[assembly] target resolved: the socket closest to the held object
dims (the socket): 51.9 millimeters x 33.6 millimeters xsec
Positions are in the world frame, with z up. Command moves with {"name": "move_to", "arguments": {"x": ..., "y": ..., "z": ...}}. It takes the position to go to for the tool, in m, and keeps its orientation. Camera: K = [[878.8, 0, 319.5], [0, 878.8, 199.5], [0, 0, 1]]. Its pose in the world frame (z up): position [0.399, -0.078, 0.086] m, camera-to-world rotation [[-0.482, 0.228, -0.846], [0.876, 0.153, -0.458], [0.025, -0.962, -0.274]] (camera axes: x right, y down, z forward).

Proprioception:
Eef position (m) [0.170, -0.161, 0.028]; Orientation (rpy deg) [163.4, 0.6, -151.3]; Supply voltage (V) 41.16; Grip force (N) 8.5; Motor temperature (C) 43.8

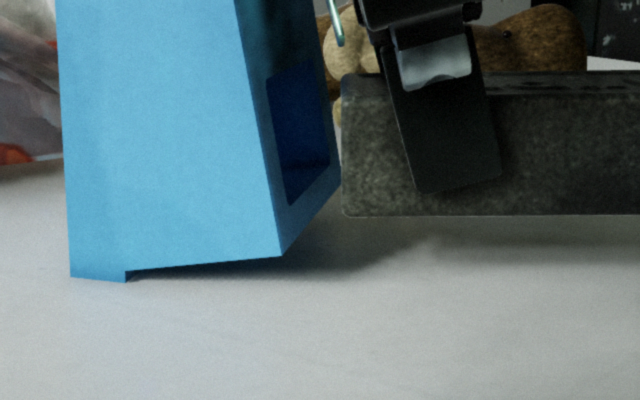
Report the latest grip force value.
8.5 N
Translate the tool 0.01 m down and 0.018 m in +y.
{"name": "move_to", "arguments": {"x": 0.170, "y": -0.143, "z": 0.018}}
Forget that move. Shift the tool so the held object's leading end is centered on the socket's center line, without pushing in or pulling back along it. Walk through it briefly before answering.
Now at [0.170, -0.161, 0.028]
Move by [0.000, -0.001, 0.005]
x: 0.170 + 0.000 = 0.170
y: -0.161 - 0.001 = -0.162
z: 0.028 + 0.005 = 0.033
Final answer: {"name": "move_to", "arguments": {"x": 0.170, "y": -0.162, "z": 0.033}}
